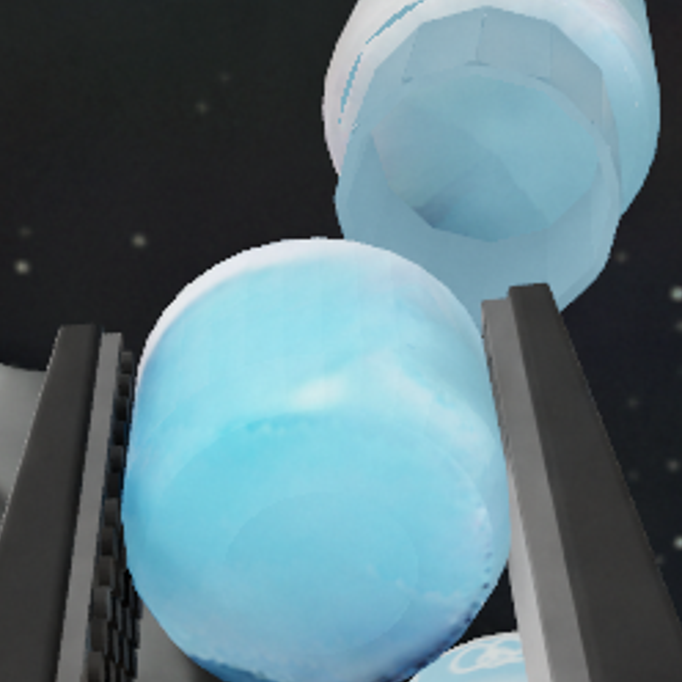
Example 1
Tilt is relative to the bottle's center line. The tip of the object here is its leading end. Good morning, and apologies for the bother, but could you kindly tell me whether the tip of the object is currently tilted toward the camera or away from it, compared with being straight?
Toward
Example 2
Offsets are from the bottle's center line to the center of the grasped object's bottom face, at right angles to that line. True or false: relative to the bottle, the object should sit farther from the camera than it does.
False
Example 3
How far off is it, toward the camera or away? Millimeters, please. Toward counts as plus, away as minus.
-20.9 mm
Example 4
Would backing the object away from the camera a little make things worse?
Yes
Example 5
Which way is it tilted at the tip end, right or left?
left
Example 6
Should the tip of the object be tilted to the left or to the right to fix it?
The tip should be tilted to the right.
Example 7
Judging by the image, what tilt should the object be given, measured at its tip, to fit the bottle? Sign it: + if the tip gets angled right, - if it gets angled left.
9.2°
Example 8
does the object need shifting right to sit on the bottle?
yes
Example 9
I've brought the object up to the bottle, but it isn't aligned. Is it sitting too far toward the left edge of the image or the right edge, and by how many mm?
The left edge, 12.5 mm
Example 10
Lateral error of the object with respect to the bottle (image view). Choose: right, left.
Left
